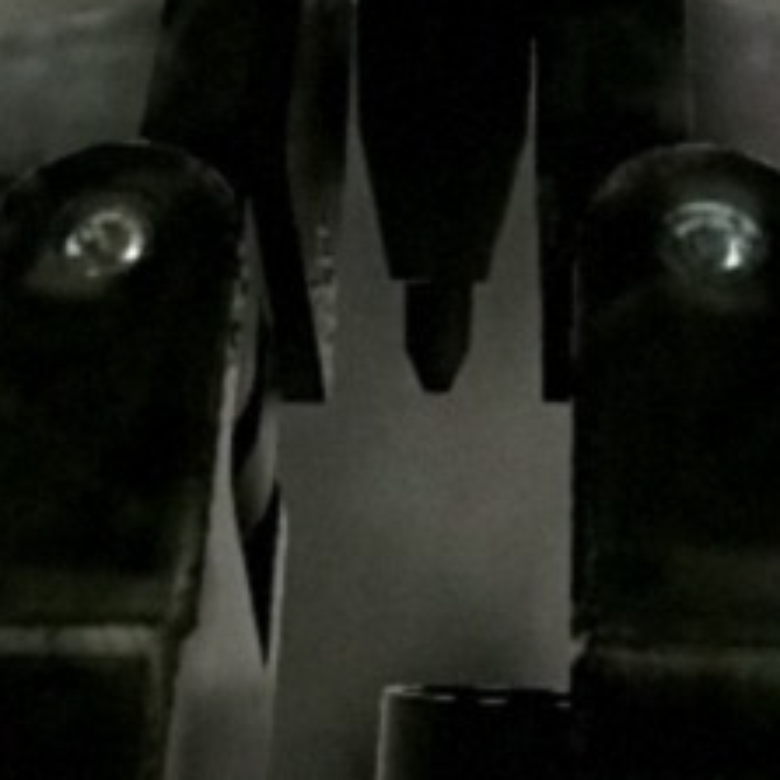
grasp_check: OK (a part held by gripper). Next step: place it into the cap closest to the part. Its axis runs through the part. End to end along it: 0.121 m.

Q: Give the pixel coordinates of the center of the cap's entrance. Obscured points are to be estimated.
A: (519, 695)
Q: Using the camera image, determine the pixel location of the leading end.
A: (436, 396)
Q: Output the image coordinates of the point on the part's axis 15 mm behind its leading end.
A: (442, 143)
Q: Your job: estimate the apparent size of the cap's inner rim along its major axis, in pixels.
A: 239
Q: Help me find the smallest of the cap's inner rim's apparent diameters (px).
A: 12
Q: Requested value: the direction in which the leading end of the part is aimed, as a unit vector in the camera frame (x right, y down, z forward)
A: [-0.03, 0.99, -0.15]
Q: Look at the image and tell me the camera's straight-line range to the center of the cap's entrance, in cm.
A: 14.6 cm
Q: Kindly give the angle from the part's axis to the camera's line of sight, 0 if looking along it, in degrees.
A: 86
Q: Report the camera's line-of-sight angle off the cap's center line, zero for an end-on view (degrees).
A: 87
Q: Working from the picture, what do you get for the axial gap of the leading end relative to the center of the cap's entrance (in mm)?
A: 17
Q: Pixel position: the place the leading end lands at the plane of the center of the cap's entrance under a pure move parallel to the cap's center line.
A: (428, 691)
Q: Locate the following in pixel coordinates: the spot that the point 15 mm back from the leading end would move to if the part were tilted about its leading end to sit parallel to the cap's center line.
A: (443, 146)
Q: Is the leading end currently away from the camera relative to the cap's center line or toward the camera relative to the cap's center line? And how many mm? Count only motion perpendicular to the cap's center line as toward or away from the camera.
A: Can't tell exactly from this view: somewhere between 6 mm toward and 9 mm away. A closer look or another angle would help.
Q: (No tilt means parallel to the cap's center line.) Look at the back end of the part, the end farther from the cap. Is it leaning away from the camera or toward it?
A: Toward it
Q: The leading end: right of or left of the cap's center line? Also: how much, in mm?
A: 5 mm left
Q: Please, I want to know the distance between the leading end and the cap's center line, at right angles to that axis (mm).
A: 5
